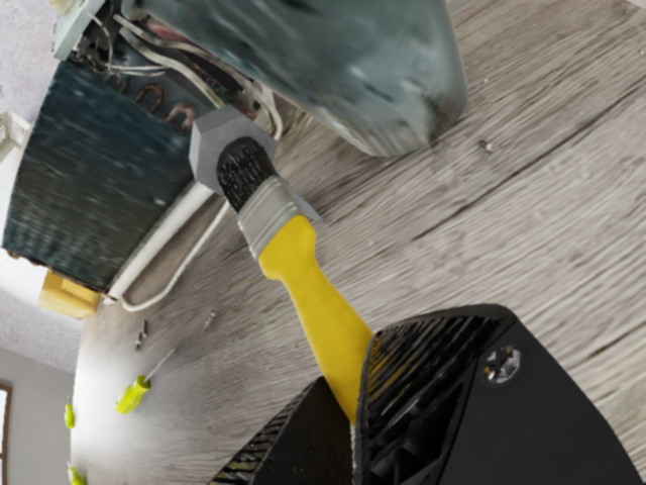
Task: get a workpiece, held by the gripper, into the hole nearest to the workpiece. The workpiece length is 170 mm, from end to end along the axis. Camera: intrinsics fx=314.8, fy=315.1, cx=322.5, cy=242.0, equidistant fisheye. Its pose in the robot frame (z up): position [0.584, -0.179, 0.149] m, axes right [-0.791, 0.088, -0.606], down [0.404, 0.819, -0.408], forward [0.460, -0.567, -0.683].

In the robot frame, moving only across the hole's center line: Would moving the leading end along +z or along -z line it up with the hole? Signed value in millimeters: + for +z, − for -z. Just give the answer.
-4.5

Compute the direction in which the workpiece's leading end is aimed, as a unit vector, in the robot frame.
[0.36, -0.92, 0.15]

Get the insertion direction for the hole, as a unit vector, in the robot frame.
[0.47, -0.88, 0.00]

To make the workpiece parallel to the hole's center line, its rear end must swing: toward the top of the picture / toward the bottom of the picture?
up

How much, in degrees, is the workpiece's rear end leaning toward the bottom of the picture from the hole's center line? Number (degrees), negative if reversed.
11

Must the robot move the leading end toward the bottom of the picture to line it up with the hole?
yes

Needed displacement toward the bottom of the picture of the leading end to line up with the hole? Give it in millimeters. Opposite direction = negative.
4.2

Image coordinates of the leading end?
(239, 164)

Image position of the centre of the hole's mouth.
(236, 160)

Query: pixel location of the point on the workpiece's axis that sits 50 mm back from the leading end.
(274, 228)

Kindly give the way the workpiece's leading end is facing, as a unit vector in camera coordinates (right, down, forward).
[-0.46, -0.67, 0.59]

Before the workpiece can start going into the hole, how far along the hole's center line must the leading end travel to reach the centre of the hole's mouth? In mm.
17.8 mm

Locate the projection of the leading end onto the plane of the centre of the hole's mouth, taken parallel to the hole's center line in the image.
(232, 153)

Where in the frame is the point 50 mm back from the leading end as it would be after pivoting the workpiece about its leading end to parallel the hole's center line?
(271, 208)

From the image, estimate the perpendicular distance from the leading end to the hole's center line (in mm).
4.7 mm
